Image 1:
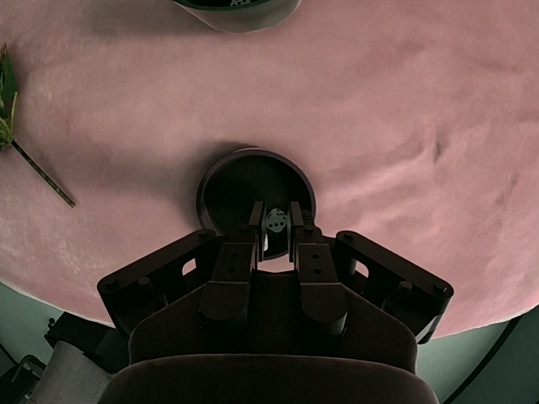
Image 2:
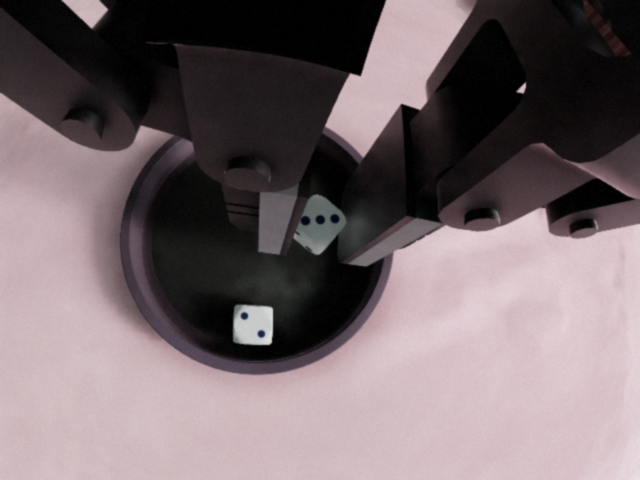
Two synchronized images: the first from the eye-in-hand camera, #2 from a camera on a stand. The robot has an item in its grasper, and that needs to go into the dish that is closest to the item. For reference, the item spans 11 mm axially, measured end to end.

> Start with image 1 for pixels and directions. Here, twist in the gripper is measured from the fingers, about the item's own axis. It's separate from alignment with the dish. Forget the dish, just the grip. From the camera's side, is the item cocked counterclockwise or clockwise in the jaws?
clockwise
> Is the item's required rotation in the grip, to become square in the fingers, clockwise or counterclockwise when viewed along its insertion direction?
Counterclockwise
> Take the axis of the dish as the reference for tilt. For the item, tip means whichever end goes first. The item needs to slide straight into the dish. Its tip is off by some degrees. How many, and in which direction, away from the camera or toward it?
5 degrees, toward the camera.
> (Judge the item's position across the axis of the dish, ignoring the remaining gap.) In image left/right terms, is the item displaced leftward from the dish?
No
